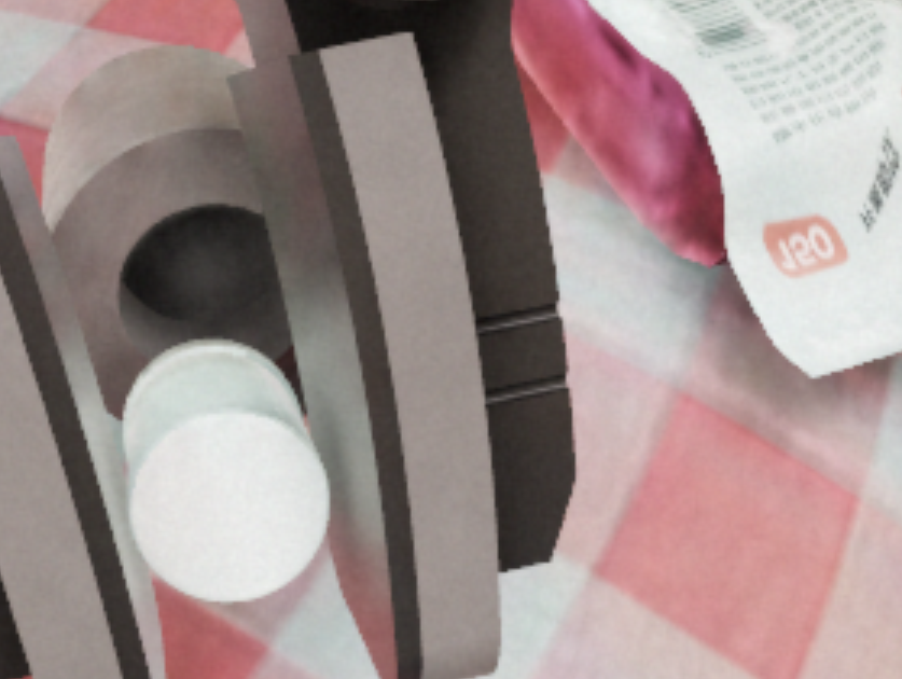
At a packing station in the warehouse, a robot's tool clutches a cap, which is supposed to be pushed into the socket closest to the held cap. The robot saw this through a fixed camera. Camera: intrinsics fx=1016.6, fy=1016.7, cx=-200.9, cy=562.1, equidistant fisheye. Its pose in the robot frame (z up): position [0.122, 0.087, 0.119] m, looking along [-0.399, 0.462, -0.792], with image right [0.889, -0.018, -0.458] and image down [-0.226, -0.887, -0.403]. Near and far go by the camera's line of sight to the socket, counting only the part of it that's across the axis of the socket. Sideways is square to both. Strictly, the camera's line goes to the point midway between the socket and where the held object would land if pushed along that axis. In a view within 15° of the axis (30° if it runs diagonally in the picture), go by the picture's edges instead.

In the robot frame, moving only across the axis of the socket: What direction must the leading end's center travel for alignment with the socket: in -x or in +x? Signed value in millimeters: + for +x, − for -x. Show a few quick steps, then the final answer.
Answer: Move right ≈ 2.8 mm, along [1.00, -0.05, 0.01]
Move away from the camera ≈ -9.4 mm, along [-0.02, -0.43, -0.90]
x: 2.8 × 1.0 + -9.4 × -0.02 = 3.0 mm
Answer: 3.0
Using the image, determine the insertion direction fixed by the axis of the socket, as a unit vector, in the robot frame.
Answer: [0.05, 0.90, -0.43]
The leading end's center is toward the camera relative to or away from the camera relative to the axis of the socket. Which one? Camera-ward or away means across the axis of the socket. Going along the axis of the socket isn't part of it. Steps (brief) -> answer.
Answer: Leading end at (211, 426), socket at (214, 297)
Gap along the axis ≈ 4.0 mm
Pushed straight in, it lands at (206, 401)
Its miss has a component of 100.3 px away from the camera
Scale that way ≈ 10.63 px/mm
Offset = 100.3 / 10.63 = 9.4 mm
Answer: Away
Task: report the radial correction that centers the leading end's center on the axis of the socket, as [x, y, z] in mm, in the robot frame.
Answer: [2.9, 3.9, 8.6]
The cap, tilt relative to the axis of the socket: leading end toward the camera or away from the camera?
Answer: Away
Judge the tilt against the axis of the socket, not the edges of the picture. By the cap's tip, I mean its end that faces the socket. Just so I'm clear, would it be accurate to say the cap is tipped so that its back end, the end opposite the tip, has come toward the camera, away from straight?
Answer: Yes
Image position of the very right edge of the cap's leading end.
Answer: (297, 407)
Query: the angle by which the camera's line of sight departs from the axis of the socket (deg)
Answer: 26°
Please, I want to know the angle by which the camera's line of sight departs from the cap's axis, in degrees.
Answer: 17°
